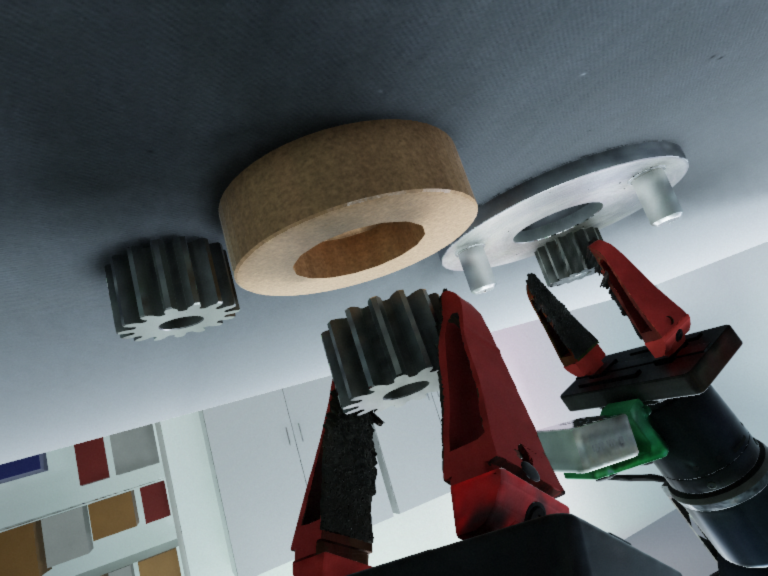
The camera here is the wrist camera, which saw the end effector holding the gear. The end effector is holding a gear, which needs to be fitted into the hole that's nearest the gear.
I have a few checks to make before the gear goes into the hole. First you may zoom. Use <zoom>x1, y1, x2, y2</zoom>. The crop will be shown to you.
<zoom>210, 170, 500, 460</zoom>
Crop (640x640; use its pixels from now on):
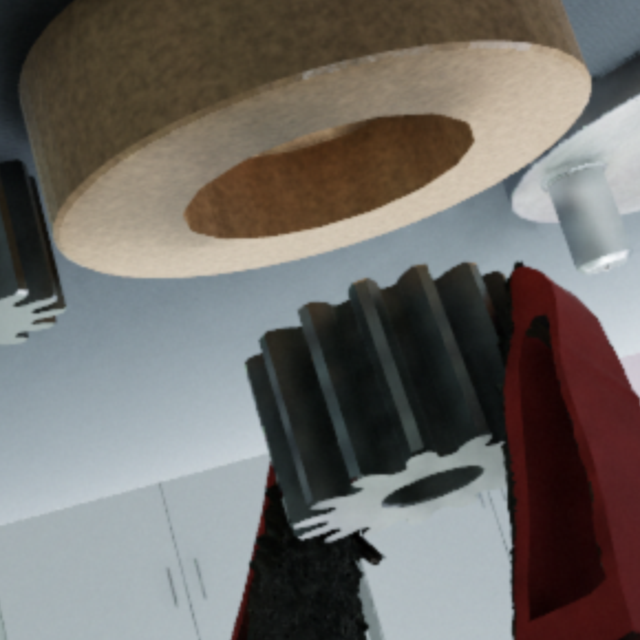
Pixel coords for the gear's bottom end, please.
(379, 331)
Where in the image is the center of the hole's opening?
(331, 182)
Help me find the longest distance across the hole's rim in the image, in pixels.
301 px
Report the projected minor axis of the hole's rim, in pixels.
93 px
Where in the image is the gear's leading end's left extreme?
(246, 376)
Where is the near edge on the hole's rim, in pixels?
(315, 131)
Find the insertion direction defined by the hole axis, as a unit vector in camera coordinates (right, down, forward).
[-0.29, -0.93, 0.22]
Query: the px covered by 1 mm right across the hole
6.3
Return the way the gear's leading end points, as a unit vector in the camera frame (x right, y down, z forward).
[-0.31, -0.86, 0.41]
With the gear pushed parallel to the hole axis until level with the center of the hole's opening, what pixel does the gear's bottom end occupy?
(332, 182)
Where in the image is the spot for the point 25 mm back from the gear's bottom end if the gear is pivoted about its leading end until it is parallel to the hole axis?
(428, 491)
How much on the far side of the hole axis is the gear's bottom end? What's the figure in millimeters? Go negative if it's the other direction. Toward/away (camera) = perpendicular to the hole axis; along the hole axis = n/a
0
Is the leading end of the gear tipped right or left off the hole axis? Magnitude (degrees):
Left, 1.7 deg
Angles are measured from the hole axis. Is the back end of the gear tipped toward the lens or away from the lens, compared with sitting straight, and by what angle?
Toward the lens, 11.5°
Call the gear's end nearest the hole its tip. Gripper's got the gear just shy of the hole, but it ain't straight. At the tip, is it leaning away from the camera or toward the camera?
Away
